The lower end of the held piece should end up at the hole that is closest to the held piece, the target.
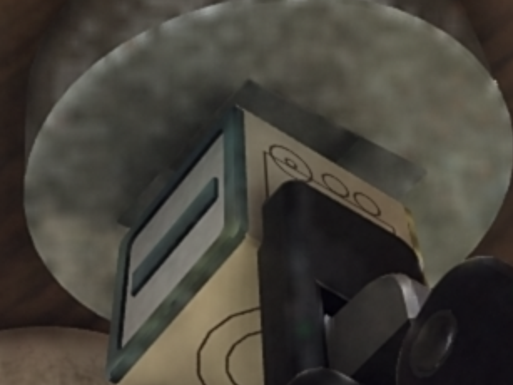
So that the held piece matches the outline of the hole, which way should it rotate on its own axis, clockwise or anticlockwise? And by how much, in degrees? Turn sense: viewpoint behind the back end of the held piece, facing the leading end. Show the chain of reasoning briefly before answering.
Across its leading end, its midline runs from (174, 173) to (349, 273)
Matched to the hole, that would run from (175, 172) to (348, 274)
So it's rolled about 1° anticlockwise
So: 1° clockwise
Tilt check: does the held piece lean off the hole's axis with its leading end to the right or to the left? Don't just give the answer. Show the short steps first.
Leading end at (263, 224)
10 mm back along its center line: (266, 268)
If it were straight, that would be at (273, 277)
The difference has a component of 5.2 px to the left
At about 7.25 px/mm, that's 5.2 / 7.25 = 0.7 mm
Its back end leans asin(0.7 / 10) = 4° that way, so its leading end points to the right
So: Right
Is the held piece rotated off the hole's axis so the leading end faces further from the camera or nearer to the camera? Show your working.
If it were straight, the held piece would be seen about 47° from end-on
It's seen about 37° from end-on
Its back end leans 47 - 37 = 10° nearer to the camera, so its leading end points further from the camera
So: Further
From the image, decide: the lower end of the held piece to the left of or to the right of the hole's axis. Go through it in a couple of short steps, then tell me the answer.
Leading end at (263, 224), hole at (272, 196)
Gap along the axis ≈ 5.5 mm
Pushed straight in, it lands at (258, 197)
Its miss has a component of 13.5 px to the left
Scale that way ≈ 6.75 px/mm
Offset = 13.5 / 6.75 = 2.0 mm
So: Left
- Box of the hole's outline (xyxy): [115, 77, 429, 297]
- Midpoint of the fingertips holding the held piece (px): (264, 308)
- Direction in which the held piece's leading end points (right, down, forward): [0.00, -0.49, 0.87]
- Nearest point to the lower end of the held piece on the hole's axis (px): (277, 224)
